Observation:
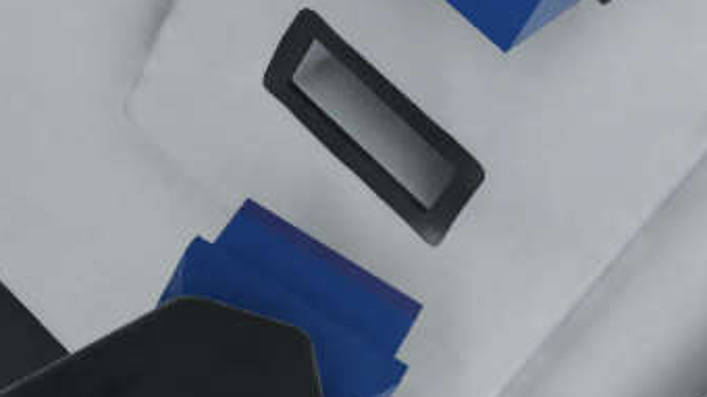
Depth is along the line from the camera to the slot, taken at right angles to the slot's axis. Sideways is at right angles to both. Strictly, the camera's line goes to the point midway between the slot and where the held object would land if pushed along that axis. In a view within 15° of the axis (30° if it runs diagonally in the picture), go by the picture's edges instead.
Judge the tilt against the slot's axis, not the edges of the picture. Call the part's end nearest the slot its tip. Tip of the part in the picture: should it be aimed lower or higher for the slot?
lower

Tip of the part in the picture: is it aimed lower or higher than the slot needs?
higher

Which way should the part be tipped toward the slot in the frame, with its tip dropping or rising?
dropping

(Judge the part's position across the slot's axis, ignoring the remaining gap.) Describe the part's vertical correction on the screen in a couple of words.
Move it up

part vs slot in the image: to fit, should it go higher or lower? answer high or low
high

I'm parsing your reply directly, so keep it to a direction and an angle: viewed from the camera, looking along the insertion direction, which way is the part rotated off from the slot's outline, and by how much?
counterclockwise 4°

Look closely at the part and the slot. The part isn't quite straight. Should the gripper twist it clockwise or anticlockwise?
clockwise

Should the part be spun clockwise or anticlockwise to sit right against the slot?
clockwise

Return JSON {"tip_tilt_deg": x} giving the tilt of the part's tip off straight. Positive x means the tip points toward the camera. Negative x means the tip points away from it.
{"tip_tilt_deg": -11}

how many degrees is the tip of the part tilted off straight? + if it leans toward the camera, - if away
-11°
